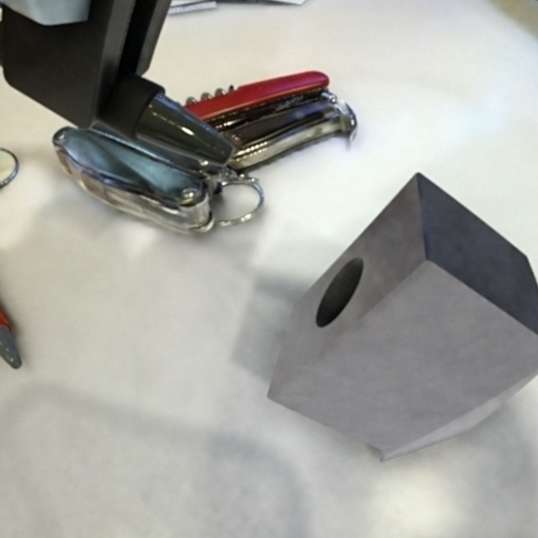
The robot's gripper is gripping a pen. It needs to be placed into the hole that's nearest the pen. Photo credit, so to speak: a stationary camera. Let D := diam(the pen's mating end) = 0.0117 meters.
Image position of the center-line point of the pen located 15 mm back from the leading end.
[159, 119]
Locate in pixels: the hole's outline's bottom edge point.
[316, 325]
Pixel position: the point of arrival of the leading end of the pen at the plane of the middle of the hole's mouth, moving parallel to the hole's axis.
[373, 250]
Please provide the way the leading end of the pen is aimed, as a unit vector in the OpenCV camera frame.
[0.87, 0.47, 0.15]
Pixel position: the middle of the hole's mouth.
[338, 291]
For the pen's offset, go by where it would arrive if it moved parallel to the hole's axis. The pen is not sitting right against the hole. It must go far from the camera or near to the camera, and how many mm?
Far from the camera, by 4.3 mm.
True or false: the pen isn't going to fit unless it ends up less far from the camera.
False
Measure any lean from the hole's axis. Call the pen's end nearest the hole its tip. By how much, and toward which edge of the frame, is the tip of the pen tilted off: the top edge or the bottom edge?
4° toward the top edge
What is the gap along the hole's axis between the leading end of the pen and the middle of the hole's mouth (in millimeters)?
32.1
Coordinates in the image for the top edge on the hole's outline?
[360, 257]
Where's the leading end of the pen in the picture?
[230, 157]
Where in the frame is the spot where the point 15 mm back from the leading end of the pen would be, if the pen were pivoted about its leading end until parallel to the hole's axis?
[163, 114]
